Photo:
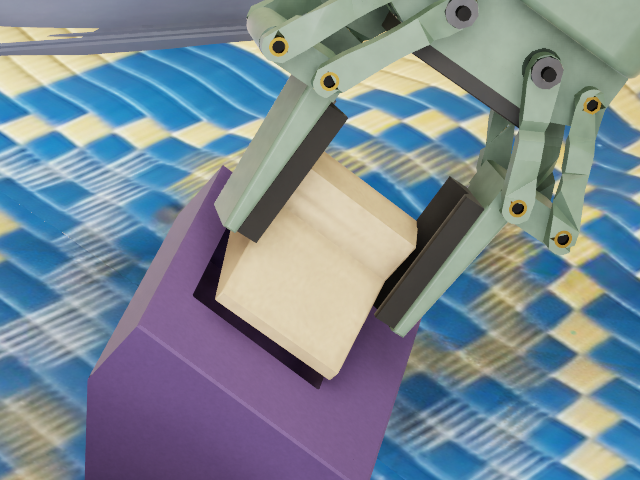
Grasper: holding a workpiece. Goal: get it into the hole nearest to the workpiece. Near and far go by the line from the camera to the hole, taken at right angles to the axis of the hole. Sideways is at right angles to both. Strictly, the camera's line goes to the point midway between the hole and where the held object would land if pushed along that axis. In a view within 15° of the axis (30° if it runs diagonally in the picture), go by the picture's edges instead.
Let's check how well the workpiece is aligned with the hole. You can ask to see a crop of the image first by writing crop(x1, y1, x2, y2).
crop(30, 100, 390, 460)
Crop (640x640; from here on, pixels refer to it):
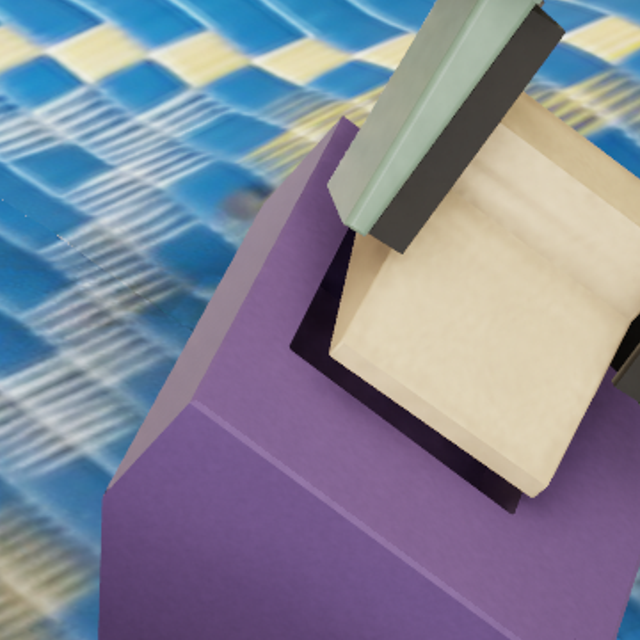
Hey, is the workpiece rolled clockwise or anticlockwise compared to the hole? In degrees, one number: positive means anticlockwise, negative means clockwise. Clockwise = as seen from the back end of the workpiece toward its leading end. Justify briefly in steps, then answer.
Across its leading end, its midline runs from (345, 272) to (545, 415)
Matched to the hole, that would run from (349, 262) to (543, 426)
So it's rolled about 8° anticlockwise
Answer: +8
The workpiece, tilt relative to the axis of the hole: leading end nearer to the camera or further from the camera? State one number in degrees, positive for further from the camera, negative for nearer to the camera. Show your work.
If it were straight, the workpiece would be seen about 54° from end-on
It's seen about 58° from end-on
Its back end leans 58 - 54 = 4° further from the camera, so its leading end points nearer to the camera
Answer: -4
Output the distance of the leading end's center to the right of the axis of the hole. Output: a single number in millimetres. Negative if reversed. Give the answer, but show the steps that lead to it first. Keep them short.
Leading end at (447, 344), hole at (437, 352)
Gap along the axis ≈ 2.8 mm
Pushed straight in, it lands at (438, 353)
Its miss has a component of 2.0 px to the right
Scale that way ≈ 5.41 px/mm
Offset = 2.0 / 5.41 = 0.4 mm
Answer: +0.4
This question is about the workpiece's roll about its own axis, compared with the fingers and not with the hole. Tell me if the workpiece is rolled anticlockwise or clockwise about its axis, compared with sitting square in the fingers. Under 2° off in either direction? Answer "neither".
Clockwise
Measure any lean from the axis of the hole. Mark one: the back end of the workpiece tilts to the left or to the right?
right
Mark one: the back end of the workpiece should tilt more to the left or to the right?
left
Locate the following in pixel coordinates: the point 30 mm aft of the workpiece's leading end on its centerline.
(552, 250)
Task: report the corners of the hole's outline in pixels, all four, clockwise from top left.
(364, 196), (573, 356), (513, 516), (288, 348)
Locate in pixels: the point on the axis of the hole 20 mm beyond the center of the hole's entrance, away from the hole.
(499, 288)
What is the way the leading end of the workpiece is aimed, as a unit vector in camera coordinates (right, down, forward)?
[-0.64, 0.58, 0.50]
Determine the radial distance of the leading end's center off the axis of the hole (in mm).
0.4 mm
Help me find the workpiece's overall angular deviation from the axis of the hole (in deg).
5°
